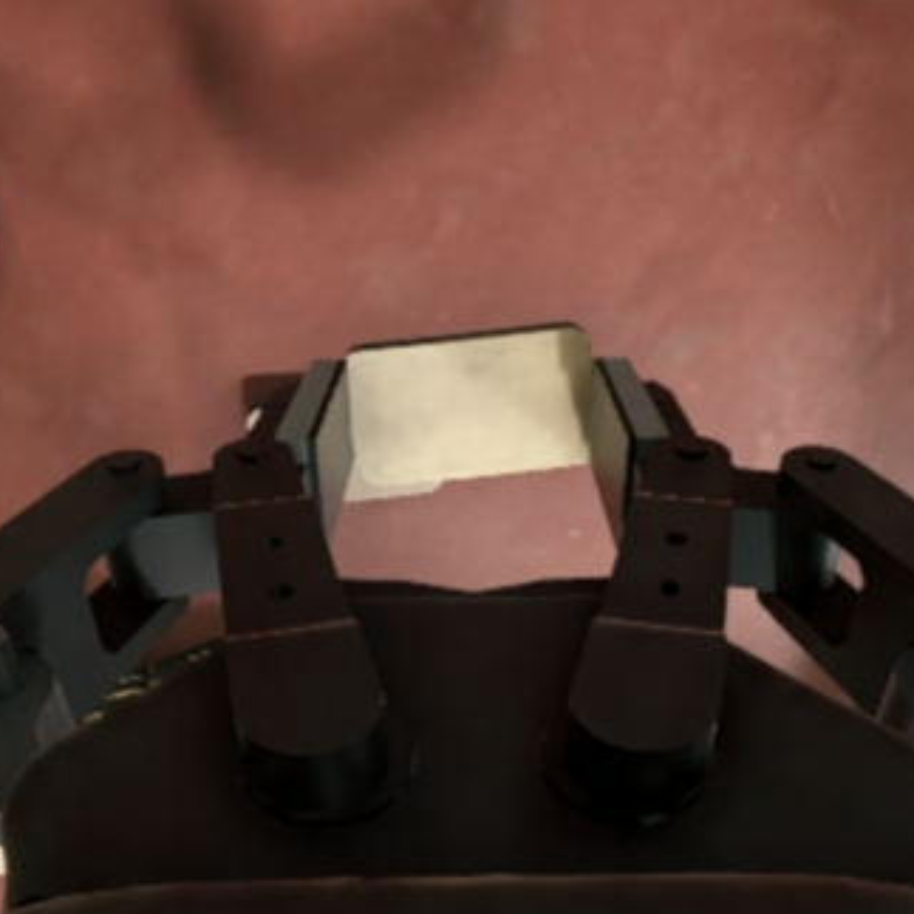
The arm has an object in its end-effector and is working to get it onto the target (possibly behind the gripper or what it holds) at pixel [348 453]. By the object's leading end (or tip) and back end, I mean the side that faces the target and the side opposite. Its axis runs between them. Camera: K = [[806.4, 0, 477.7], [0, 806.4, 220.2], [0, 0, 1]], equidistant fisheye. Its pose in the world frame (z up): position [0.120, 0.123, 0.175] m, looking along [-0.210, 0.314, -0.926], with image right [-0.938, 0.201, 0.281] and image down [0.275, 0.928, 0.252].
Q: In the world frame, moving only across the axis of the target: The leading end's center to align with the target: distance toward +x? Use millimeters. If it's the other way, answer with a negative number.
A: 27.1

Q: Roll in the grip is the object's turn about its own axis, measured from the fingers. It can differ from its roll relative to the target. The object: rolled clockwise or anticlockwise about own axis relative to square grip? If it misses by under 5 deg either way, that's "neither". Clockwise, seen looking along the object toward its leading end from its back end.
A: anticlockwise

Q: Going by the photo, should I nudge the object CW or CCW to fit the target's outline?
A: Nudge it 7° CW.

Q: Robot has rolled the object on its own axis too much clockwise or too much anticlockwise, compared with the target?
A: anticlockwise

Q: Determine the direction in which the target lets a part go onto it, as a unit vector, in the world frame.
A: [0.00, 0.00, -1.00]

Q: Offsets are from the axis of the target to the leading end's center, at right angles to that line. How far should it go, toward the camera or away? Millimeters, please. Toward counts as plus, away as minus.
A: -21.4 mm

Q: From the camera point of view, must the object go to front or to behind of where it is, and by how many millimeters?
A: To behind, 21.4 mm

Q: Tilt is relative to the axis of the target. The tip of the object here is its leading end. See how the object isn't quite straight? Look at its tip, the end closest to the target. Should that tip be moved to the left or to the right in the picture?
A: Left

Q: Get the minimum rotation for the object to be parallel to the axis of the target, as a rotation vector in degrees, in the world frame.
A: [-9, -14, 0]

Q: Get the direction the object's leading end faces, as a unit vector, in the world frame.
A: [-0.24, 0.15, -0.96]

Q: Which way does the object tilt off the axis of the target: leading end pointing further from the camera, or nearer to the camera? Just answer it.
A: further

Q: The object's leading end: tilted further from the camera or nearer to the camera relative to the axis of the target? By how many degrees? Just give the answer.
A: further, 10 deg

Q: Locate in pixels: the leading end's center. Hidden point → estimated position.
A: (470, 401)

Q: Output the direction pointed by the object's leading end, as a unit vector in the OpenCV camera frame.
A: [-0.01, -0.17, 0.99]

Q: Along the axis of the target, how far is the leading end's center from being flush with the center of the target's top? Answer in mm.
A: 33.5 mm

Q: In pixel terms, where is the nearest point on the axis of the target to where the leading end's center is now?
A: (371, 534)

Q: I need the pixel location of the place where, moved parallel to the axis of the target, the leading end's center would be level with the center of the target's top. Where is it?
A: (431, 336)
